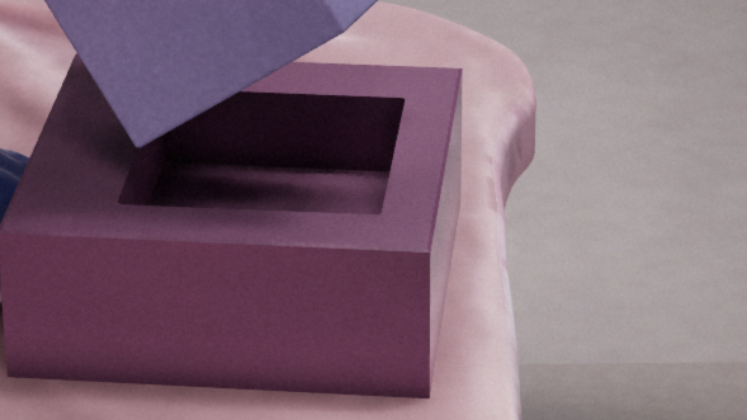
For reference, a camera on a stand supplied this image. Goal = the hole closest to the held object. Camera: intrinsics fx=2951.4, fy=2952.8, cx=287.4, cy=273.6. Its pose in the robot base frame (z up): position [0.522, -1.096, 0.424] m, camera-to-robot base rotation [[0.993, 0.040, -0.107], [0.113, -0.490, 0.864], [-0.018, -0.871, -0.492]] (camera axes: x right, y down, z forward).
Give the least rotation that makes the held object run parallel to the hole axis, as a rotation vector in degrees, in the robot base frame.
[14, 33, 0]
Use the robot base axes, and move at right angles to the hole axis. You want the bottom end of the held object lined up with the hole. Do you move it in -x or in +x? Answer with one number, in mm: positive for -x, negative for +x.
4.6
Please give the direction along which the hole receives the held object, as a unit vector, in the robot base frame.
[0.00, 0.00, -1.00]
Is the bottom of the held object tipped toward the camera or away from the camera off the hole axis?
toward
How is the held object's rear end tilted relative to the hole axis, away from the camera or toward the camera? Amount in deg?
20° away
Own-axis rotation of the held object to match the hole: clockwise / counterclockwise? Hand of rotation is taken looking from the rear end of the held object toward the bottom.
counterclockwise
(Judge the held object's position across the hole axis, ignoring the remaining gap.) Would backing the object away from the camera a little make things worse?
No
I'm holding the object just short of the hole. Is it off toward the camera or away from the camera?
It's off toward the camera.
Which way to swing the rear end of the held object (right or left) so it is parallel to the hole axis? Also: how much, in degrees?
30° right
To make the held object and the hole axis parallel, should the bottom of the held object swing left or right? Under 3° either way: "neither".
left
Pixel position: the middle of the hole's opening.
(265, 149)
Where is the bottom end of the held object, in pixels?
(279, 56)
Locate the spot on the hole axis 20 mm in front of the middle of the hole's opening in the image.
(264, 85)
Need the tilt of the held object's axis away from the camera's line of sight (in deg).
85
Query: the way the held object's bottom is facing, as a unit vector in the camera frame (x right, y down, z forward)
[0.52, 0.84, 0.14]
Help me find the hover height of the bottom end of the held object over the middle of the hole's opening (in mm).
29.3
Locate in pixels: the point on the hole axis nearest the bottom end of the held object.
(263, 54)
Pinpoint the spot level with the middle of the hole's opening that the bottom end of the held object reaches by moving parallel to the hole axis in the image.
(281, 151)
